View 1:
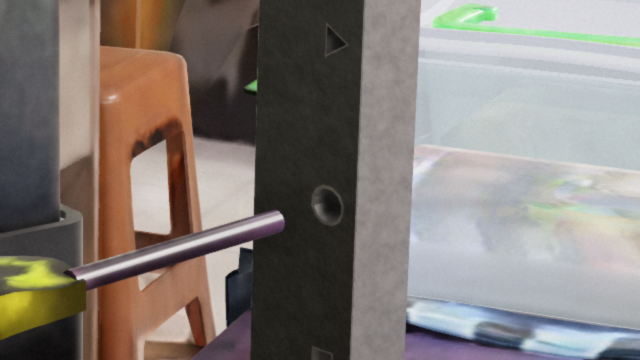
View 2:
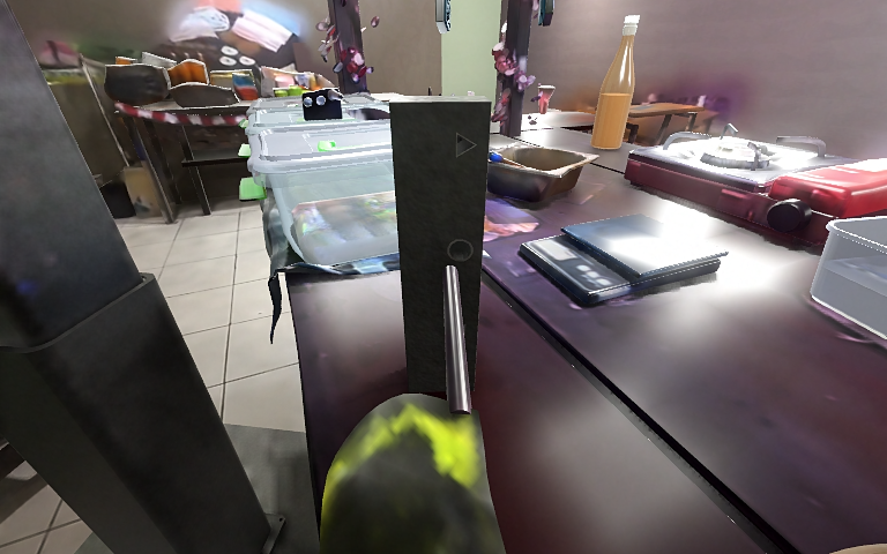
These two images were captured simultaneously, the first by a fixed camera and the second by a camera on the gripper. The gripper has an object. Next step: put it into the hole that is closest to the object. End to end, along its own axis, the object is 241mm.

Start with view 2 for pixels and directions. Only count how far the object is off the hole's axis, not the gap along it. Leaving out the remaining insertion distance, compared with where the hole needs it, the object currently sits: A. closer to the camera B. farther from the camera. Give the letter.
B
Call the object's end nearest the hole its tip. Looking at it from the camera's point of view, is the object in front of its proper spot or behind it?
behind
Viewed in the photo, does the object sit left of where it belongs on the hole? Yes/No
Yes
